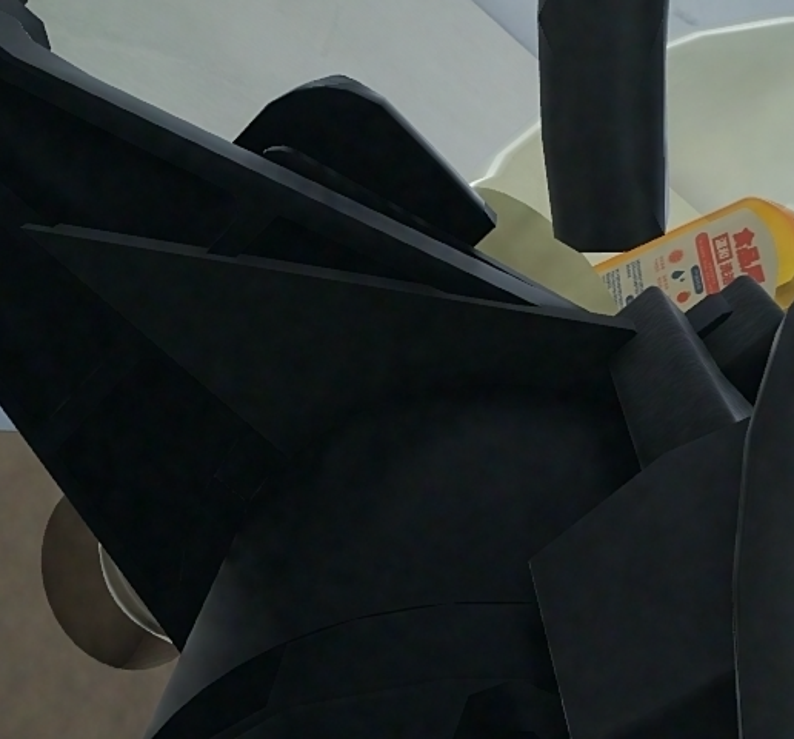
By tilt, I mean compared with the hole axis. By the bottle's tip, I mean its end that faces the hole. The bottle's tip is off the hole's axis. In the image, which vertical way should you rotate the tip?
Up
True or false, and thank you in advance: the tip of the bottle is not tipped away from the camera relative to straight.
False
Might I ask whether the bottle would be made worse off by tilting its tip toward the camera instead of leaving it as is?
No
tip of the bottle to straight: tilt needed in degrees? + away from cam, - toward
-10°
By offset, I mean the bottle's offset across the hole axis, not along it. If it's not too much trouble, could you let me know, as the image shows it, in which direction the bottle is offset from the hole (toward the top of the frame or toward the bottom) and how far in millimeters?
Toward the bottom of the frame, 2.1 mm
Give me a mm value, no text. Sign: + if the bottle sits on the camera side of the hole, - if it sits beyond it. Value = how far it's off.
-3.9
